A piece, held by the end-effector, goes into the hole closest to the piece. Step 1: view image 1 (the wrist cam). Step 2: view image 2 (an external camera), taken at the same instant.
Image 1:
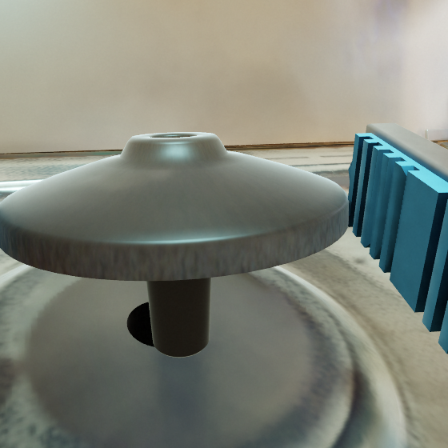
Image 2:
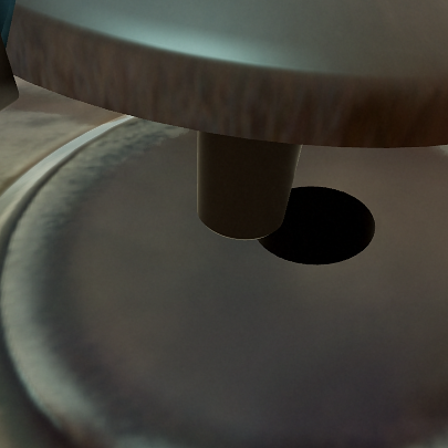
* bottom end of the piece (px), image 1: x=181, y=342
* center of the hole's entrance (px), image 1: x=164, y=322
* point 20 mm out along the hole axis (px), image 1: x=168, y=259
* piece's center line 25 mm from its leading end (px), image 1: x=177, y=249
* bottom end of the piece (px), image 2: x=240, y=216
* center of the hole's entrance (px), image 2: x=313, y=222
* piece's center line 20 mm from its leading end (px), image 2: x=253, y=106
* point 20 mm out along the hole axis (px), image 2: x=317, y=121
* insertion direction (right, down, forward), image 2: [0.02, 0.75, 0.66]
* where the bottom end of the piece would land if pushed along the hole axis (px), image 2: x=240, y=230
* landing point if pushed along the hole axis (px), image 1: x=180, y=352

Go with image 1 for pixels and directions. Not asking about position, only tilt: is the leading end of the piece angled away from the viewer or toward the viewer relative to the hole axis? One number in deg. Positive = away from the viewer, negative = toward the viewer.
-7

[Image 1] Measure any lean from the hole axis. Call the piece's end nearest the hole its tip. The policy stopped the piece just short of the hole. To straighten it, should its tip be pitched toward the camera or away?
Its tip should be pitched away from the camera.

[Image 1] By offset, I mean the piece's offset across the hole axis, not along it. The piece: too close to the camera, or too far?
Too close

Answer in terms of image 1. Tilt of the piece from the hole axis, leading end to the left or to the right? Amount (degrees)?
7 degrees right

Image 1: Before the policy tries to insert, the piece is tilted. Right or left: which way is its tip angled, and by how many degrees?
Right, 7 degrees

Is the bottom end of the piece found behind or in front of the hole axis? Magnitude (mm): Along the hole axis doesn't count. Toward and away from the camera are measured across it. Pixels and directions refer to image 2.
1.9 mm in front

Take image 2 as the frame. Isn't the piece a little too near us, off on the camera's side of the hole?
Yes

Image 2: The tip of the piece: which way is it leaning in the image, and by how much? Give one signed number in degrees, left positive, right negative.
8°

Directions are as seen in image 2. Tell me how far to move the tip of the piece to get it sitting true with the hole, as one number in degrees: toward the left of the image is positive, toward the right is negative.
-8°
